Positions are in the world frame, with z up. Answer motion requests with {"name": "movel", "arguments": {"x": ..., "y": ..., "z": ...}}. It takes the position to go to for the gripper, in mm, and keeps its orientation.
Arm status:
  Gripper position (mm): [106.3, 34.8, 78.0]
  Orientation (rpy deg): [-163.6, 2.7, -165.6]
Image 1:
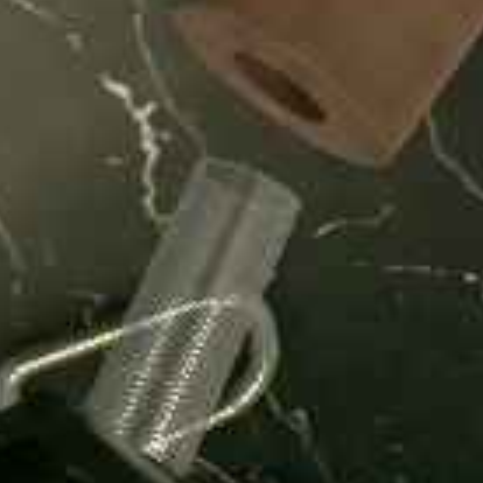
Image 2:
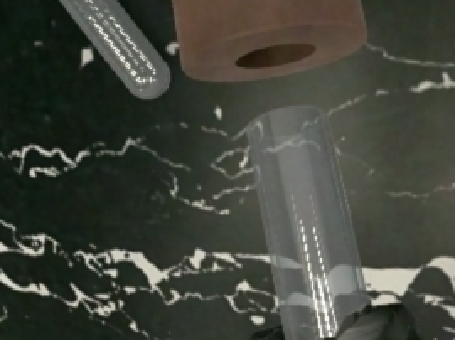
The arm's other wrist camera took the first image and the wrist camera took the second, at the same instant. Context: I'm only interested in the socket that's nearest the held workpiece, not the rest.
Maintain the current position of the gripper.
{"name": "movel", "arguments": {"x": 106.3, "y": 34.8, "z": 78.0}}
